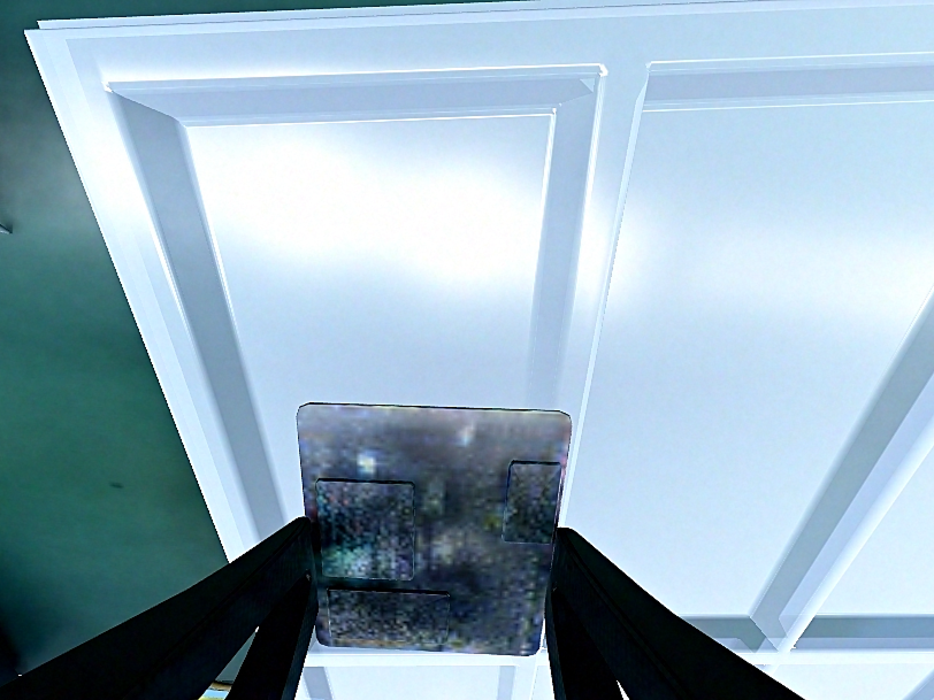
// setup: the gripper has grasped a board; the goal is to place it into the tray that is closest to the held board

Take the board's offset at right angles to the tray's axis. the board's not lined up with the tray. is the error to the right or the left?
to the right
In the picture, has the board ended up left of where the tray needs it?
No
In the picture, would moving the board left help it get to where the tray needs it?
Yes
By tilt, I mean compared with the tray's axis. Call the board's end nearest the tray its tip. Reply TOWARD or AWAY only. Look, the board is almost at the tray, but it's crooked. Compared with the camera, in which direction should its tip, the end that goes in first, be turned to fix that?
TOWARD
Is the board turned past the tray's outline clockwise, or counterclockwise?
clockwise
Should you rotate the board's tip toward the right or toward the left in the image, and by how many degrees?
Toward the left, 3°
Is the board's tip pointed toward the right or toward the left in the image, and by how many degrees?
Toward the right, 3°
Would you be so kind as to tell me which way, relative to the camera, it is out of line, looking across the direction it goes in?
Away from the camera
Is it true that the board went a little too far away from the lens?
Yes
